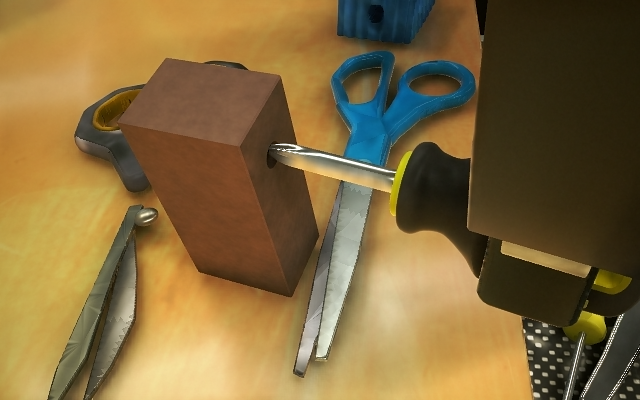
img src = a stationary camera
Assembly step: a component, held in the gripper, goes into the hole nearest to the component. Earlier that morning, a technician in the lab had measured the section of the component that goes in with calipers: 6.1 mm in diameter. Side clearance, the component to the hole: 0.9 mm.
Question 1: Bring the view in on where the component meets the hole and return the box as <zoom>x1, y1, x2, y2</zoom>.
<zoom>250, 90, 390, 230</zoom>
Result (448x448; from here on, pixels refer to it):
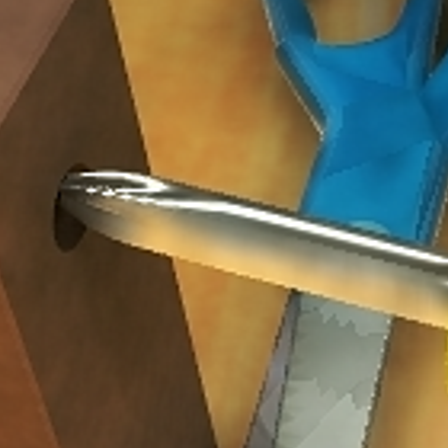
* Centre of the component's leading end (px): (64, 189)
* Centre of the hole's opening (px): (73, 207)
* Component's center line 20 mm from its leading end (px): (283, 248)
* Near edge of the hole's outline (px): (54, 204)
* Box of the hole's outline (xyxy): [53, 162, 93, 252]
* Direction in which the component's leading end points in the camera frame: [-0.92, -0.26, 0.30]
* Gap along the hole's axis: 1 mm
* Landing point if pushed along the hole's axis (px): (54, 187)
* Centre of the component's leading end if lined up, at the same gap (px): (83, 209)

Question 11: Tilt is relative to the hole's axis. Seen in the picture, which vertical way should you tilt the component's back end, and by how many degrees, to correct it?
Up, 3.6°

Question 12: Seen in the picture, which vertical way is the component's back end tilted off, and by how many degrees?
Down, 3.6°

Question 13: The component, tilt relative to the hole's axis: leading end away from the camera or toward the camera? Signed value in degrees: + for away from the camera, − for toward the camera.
-1.0

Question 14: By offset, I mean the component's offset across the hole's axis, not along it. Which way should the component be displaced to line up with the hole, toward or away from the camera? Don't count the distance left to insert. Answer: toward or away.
away

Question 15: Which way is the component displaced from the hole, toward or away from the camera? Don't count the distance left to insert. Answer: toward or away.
toward

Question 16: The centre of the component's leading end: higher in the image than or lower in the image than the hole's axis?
Higher
